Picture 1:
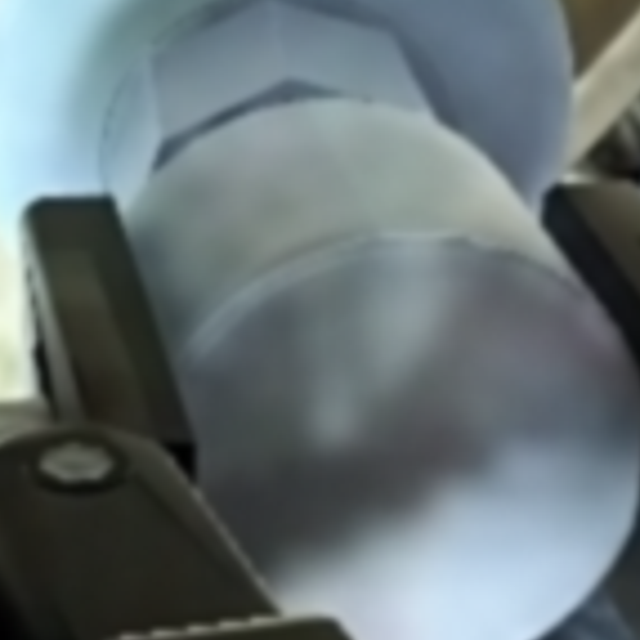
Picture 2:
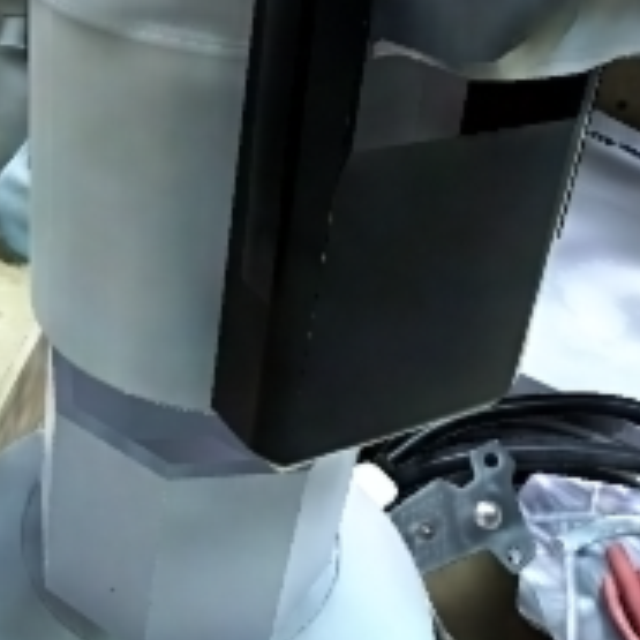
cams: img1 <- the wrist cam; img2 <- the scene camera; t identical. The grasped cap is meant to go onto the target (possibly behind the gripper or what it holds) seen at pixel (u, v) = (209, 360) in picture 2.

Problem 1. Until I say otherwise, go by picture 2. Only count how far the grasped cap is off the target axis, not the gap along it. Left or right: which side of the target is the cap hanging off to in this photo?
right

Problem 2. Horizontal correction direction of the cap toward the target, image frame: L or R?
L

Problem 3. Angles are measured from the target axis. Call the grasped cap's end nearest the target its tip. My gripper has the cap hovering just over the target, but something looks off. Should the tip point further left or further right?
Further left.

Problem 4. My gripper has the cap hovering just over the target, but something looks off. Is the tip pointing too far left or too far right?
Too far right.

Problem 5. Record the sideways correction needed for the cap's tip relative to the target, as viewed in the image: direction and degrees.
Left, 3°

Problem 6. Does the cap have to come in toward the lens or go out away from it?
in

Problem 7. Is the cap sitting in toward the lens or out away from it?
out

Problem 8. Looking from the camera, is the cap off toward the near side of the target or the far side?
Far side

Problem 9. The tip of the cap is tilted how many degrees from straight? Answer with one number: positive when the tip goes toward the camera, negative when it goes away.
+5°
